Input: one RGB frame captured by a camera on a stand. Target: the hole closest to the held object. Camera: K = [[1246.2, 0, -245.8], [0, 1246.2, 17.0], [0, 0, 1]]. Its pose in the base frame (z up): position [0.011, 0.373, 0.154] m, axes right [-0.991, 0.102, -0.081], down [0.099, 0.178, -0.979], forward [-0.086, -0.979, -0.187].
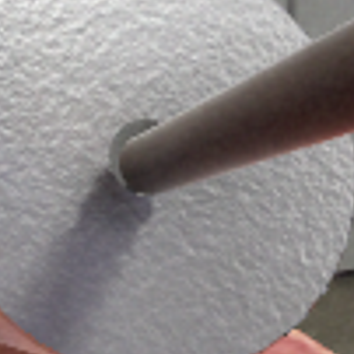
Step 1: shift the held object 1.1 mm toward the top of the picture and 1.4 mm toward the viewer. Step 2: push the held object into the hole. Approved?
Not yet. That move goes the wrong way. Swing the held object's back end 6 deg toward the bottom of the picture and 4 deg toward the viewer, pivoting on its leading end. Move the held object 1.1 mm toward the top of the picture and 1.4 mm away from the viewer. Then push it straight in.
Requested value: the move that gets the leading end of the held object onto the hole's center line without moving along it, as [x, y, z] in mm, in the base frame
[-1.3, -0.4, 1.1]
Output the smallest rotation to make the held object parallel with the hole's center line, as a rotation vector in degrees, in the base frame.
[-6, 1, -3]
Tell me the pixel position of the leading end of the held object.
[141, 168]
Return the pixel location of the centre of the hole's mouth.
[147, 157]
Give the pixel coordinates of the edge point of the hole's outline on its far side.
[184, 150]
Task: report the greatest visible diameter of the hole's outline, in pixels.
80 px
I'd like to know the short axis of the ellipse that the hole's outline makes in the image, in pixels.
74 px
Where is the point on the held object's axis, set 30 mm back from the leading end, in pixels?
[274, 111]
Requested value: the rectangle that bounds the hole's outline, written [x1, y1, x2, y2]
[109, 118, 185, 196]
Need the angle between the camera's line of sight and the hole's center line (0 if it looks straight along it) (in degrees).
21 deg
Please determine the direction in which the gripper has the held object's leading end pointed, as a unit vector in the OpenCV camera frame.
[-0.10, 0.28, 0.95]
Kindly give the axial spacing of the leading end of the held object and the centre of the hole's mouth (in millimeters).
1.2 mm
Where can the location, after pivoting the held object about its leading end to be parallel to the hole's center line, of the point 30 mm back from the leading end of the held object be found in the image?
[261, 147]
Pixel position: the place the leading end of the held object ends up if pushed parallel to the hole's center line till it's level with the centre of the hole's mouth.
[137, 169]
